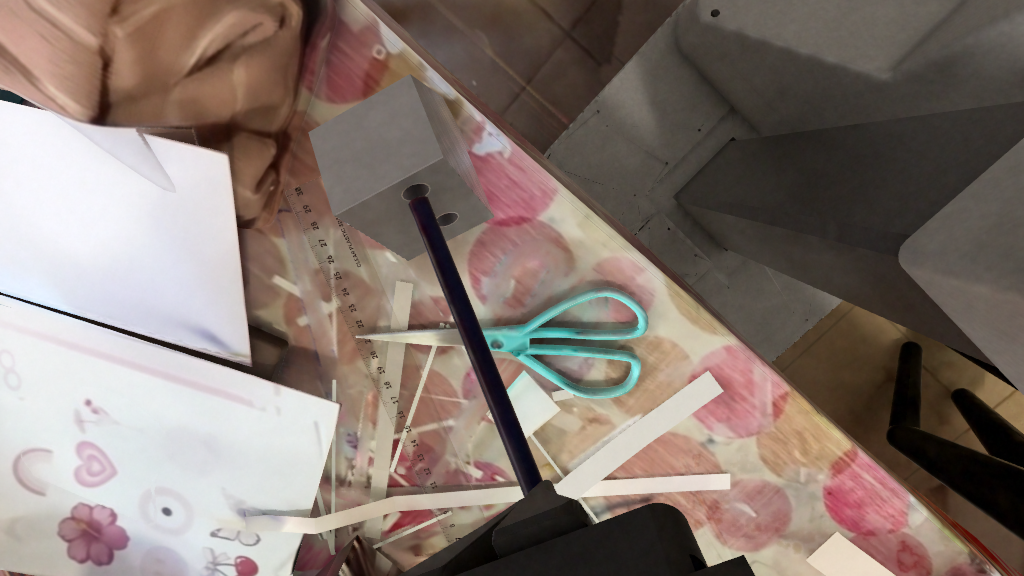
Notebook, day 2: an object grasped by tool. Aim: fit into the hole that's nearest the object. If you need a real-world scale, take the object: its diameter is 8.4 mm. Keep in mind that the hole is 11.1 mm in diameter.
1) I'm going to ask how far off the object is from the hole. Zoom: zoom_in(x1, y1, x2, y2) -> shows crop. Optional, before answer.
zoom_in(350, 140, 470, 260)
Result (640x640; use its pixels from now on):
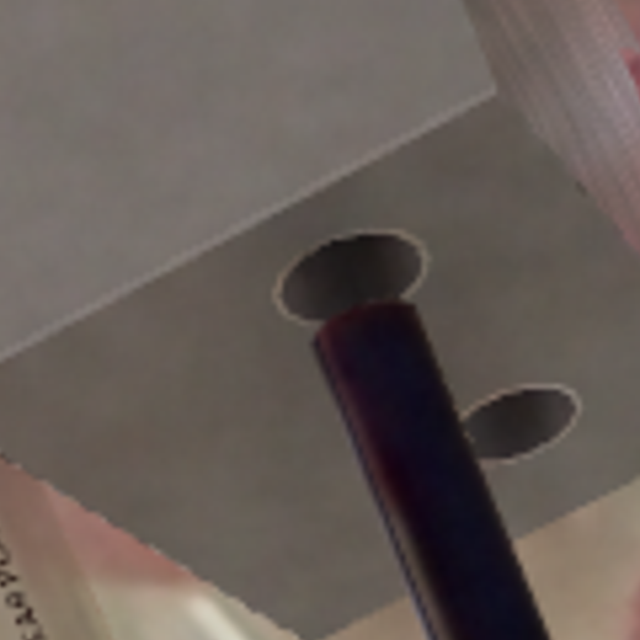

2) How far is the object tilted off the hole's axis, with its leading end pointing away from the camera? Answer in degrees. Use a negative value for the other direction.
-8.7

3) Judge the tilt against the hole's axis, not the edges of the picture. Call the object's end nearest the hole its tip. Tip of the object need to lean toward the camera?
No

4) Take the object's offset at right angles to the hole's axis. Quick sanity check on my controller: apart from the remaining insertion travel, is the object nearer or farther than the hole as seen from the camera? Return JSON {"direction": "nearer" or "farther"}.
{"direction": "nearer"}
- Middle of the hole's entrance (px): (352, 278)
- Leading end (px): (362, 323)
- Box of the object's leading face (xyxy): [308, 293, 415, 352]
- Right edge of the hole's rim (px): (422, 254)
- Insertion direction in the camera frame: [-0.36, -0.87, 0.33]
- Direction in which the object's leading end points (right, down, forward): [-0.38, -0.90, 0.18]
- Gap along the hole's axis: 6 mm
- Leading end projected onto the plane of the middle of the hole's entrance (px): (338, 258)
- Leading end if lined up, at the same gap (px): (375, 342)
